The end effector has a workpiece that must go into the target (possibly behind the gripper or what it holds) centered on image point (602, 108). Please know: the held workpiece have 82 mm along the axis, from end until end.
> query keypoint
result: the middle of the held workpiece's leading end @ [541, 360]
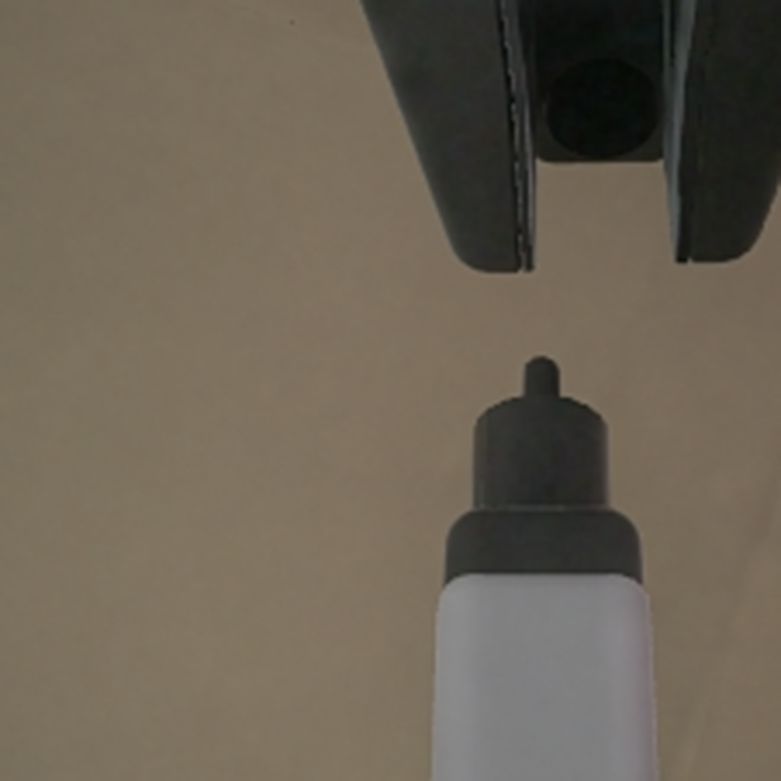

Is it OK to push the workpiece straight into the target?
Not yet. Tilt the workpiece's rear end 7° away from the camera, pivoting on its leading end. Move the workpiece 5 mm right and 4 mm toward the camera. Then slide it straight in.

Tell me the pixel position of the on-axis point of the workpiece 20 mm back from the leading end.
[542, 598]

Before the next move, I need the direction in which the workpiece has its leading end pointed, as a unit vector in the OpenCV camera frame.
[-0.01, -0.77, 0.64]

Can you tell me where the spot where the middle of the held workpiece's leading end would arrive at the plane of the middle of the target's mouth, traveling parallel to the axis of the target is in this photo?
[540, 138]
